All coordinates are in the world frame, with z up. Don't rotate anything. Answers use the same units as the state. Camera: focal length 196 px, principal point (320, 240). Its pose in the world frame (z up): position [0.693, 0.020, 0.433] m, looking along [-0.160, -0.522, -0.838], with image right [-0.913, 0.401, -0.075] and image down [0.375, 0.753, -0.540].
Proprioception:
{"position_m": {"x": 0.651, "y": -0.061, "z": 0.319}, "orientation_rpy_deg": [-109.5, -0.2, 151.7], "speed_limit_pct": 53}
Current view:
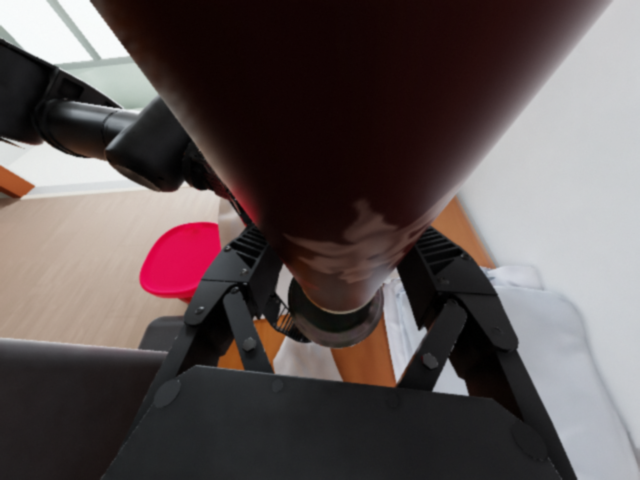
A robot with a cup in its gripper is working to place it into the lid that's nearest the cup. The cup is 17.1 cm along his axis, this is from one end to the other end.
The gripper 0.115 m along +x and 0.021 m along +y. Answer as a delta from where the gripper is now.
{"x": 0.115, "y": 0.021, "z": 0.000}

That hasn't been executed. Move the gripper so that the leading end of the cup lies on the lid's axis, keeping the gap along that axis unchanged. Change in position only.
{"x": 0.007, "y": 0.006, "z": 0.000}
